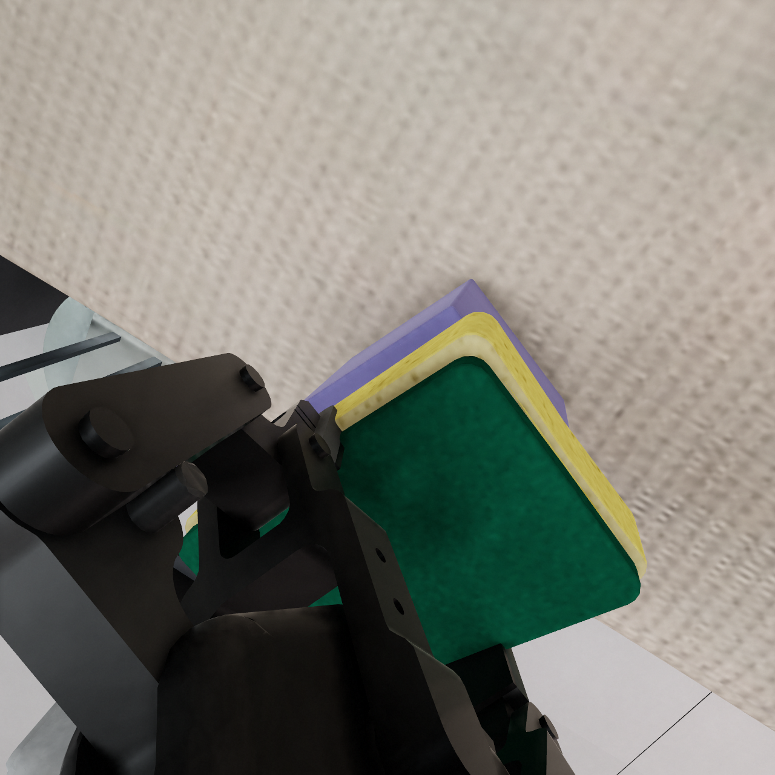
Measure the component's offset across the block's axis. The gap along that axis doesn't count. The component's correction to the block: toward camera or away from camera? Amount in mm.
Toward camera, 4 mm.
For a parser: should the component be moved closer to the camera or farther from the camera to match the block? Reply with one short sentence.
It should be moved closer to the camera.
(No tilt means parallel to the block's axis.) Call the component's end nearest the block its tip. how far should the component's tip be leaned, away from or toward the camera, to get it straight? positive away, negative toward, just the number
+4.4°
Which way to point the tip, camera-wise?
Away from the camera.
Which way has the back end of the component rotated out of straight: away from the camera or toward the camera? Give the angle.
Away from the camera, 4.4°
